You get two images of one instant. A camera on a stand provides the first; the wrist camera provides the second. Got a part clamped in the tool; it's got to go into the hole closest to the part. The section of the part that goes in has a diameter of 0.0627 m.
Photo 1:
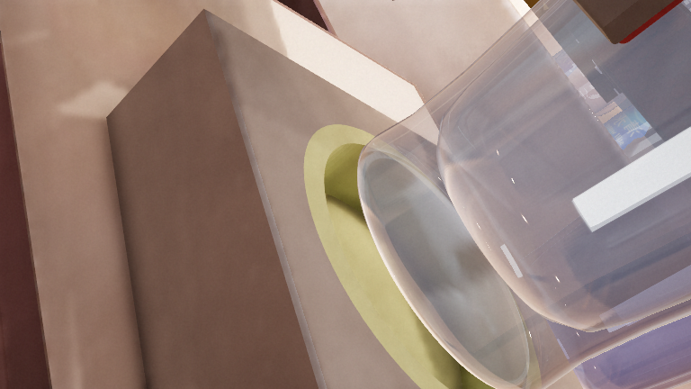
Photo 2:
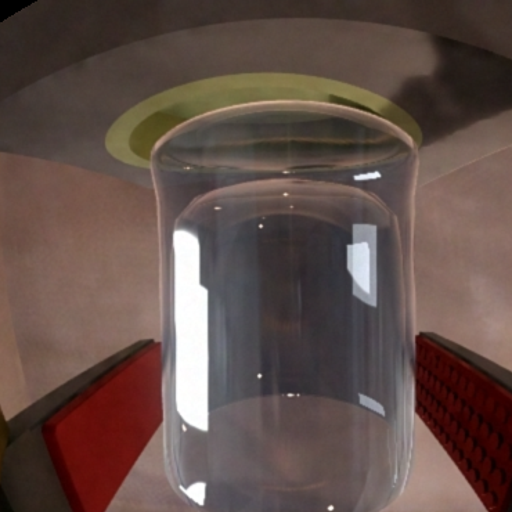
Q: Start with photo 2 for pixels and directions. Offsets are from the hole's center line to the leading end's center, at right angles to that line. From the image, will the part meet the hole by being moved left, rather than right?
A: Yes

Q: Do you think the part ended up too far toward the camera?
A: Yes

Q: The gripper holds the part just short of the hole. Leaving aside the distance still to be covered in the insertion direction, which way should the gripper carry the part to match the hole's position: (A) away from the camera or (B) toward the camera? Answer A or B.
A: A

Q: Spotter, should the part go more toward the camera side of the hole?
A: No
